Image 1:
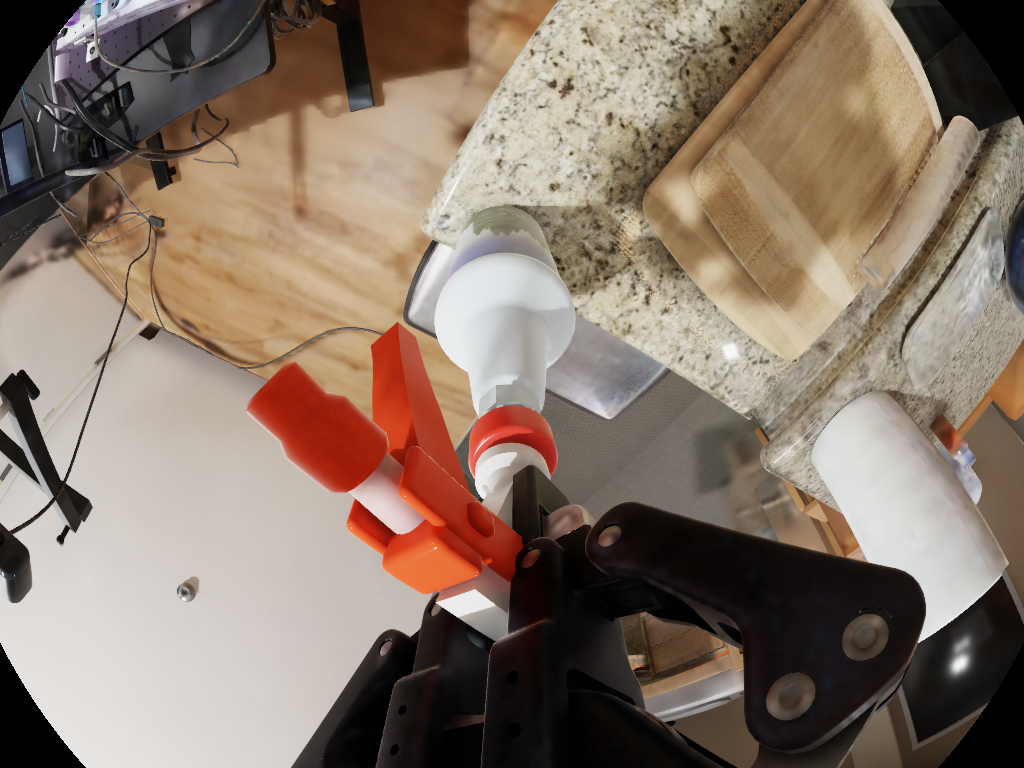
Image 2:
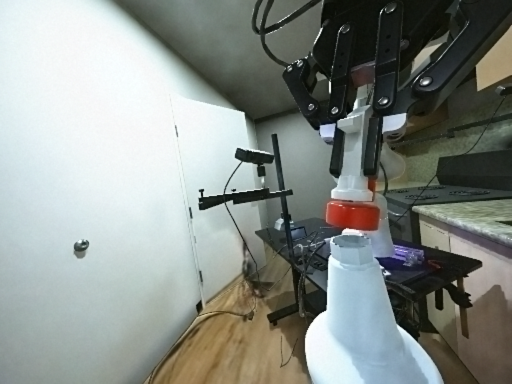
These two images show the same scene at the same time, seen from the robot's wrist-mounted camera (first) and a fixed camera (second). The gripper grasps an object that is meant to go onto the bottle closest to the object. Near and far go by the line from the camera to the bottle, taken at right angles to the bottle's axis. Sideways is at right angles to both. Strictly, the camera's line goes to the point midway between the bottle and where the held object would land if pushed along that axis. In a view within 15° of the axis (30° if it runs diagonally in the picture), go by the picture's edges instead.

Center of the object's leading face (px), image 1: (511, 441)
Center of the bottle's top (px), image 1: (510, 425)
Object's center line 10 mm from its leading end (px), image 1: (513, 456)
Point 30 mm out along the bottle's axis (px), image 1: (513, 481)
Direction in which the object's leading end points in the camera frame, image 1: [-0.07, -0.44, 0.90]
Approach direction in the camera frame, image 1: [-0.04, -0.61, 0.79]
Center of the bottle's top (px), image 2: (350, 240)
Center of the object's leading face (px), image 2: (350, 224)
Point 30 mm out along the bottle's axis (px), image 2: (345, 199)
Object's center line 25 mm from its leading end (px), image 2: (353, 189)
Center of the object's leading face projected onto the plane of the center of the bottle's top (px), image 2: (352, 240)
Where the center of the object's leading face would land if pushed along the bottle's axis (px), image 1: (510, 421)
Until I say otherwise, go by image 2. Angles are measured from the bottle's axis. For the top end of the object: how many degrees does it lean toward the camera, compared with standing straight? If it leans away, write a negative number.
-6°
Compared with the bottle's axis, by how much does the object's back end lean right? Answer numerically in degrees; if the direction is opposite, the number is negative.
10
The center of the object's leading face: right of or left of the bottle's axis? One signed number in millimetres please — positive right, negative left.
1
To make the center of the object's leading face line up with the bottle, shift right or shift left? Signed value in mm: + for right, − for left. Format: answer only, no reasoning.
-1
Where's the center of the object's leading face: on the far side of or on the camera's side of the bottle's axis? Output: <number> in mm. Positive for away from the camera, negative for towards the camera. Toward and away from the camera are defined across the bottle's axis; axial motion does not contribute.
1
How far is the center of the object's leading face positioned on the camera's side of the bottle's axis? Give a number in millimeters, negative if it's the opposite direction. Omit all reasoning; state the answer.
-1
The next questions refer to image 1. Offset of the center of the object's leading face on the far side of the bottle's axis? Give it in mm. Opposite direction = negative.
-2
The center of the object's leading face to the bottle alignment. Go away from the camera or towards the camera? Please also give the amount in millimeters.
2 mm away
